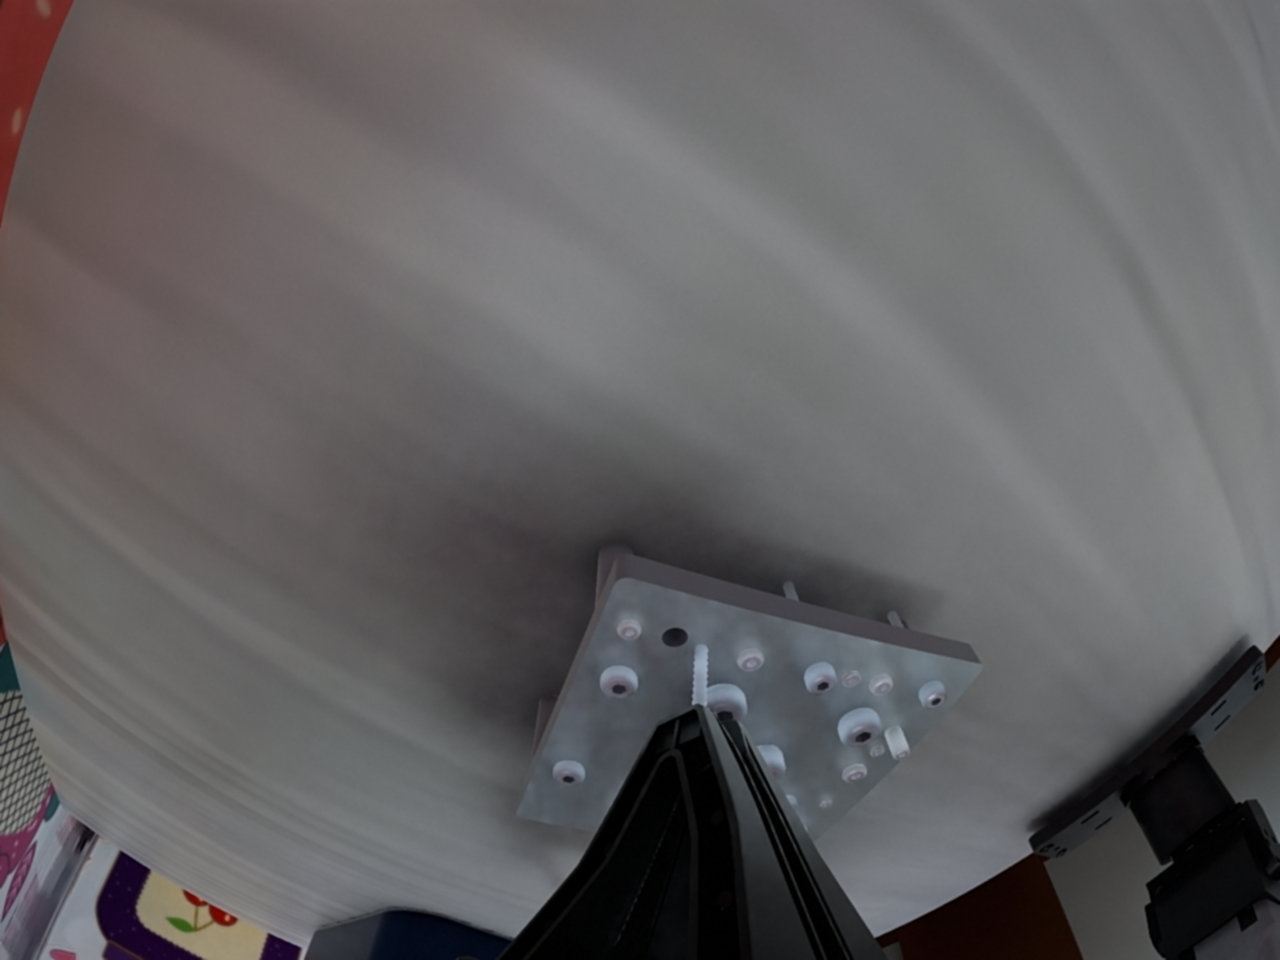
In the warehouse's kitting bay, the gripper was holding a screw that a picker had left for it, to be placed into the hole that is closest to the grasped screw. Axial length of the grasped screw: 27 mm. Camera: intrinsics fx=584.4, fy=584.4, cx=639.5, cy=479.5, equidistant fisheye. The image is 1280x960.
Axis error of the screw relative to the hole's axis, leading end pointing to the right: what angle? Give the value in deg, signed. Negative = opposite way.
7
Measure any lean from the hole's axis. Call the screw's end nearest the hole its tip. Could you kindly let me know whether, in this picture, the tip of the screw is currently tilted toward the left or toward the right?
The tip is tilted toward the right.
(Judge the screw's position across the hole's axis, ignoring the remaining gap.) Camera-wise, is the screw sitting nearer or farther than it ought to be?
farther
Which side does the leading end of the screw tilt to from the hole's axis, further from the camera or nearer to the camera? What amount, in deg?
5° nearer
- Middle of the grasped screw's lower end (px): x=701, y=647
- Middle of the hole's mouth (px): x=674, y=637
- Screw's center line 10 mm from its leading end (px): x=700, y=680
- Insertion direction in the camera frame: [-0.02, -0.47, 0.88]
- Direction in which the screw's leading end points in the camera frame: [0.10, -0.55, 0.83]
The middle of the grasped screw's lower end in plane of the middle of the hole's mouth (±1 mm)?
Yes
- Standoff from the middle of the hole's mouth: 0.4 mm
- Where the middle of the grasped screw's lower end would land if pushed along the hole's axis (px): x=701, y=646
